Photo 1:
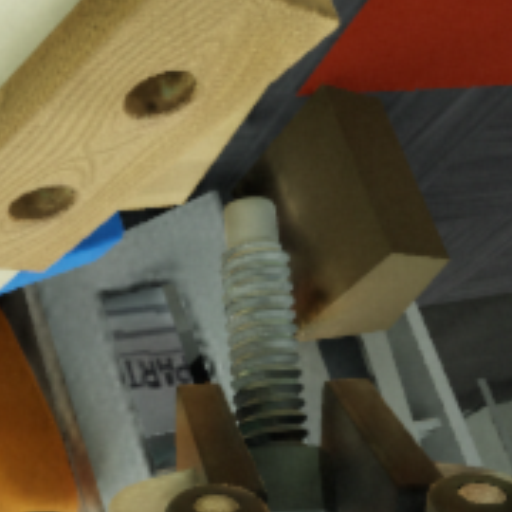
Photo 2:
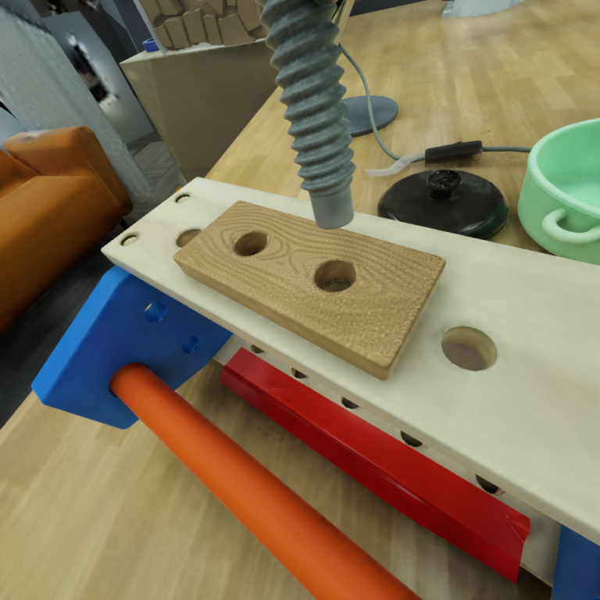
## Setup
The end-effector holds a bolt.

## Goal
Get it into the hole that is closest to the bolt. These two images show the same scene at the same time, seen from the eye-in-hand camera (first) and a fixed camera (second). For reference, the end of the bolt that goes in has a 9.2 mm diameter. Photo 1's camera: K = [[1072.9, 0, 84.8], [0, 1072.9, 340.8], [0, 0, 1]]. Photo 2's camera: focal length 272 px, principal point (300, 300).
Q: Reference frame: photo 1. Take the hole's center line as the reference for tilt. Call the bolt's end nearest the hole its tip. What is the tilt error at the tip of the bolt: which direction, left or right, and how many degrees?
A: Right, 13°
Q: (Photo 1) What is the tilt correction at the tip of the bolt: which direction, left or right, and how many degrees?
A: Left, 13°
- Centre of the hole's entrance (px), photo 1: (161, 95)
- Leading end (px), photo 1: (249, 206)
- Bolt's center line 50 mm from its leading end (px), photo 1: (279, 508)
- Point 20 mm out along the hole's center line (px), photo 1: (196, 194)
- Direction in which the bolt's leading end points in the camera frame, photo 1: [-0.05, -0.95, 0.30]
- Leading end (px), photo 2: (335, 221)
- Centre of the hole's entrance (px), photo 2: (335, 274)
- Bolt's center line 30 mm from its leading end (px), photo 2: (302, 38)
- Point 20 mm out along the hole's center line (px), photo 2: (328, 221)
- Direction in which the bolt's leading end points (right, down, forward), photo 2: [0.25, 0.75, 0.61]
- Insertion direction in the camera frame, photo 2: [0.19, 0.60, 0.78]
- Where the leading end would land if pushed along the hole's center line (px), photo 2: (342, 292)
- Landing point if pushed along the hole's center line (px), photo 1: (202, 81)
